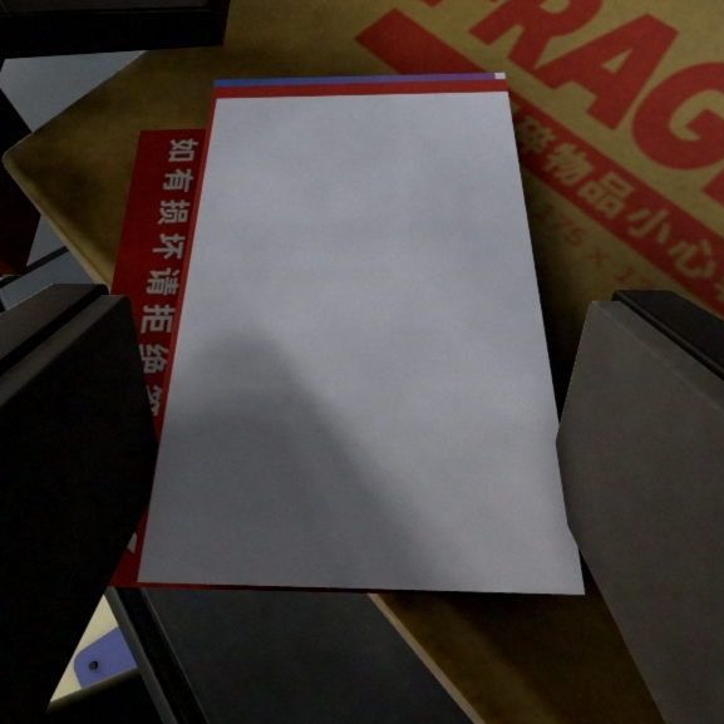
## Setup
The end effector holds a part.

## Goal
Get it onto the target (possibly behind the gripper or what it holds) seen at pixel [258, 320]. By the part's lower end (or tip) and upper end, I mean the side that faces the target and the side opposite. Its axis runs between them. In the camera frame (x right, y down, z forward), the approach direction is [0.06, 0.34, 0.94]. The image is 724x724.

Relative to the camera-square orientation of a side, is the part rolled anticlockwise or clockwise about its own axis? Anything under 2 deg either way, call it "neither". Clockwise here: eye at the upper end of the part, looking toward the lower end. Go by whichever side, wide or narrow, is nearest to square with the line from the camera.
neither

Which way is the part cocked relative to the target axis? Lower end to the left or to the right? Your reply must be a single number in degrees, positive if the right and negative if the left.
-1

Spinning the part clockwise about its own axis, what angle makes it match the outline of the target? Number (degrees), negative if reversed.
0

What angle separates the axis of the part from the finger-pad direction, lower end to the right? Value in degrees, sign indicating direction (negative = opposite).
+2

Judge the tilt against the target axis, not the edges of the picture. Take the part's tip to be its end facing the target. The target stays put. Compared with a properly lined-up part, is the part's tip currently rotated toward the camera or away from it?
The tip is rotated 4° toward the camera.

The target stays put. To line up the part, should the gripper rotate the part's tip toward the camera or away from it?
Rotate the tip 4° away from the camera.

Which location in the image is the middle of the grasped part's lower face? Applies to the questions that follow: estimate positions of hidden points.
(355, 275)

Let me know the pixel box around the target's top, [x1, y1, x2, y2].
[52, 121, 429, 597]

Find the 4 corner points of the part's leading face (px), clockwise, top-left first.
(214, 80), (504, 73), (584, 594), (129, 581)

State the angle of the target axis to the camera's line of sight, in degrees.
29 deg

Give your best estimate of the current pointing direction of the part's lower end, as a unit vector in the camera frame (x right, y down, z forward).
[0.05, 0.40, 0.91]

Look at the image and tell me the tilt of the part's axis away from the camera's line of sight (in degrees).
35 deg

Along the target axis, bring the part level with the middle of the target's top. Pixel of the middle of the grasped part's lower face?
(355, 301)

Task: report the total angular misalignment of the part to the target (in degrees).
4 deg
